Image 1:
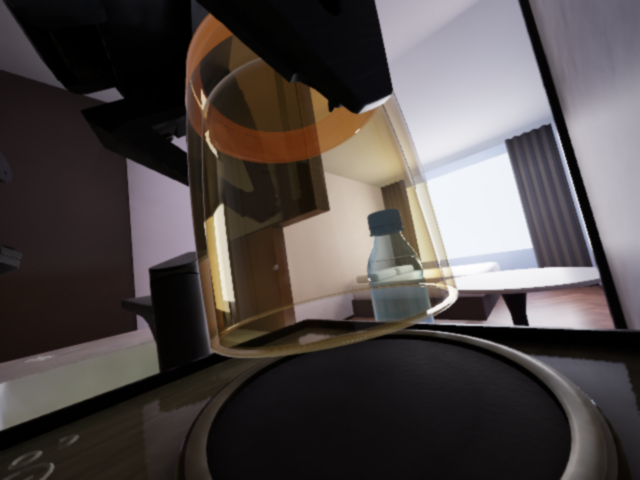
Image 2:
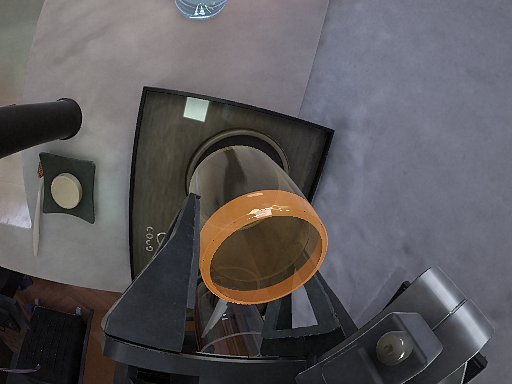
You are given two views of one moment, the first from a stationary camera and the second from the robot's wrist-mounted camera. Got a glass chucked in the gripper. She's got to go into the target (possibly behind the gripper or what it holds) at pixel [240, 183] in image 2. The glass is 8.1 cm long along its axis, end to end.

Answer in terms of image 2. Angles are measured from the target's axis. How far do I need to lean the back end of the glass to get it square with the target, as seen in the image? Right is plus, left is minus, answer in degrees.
2.9°

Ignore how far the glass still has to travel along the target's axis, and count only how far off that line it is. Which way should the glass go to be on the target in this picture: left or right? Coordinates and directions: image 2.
right

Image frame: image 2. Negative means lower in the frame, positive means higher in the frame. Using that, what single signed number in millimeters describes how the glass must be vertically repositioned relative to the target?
-2.1 mm

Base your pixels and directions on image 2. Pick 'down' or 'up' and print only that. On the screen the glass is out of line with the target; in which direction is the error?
up
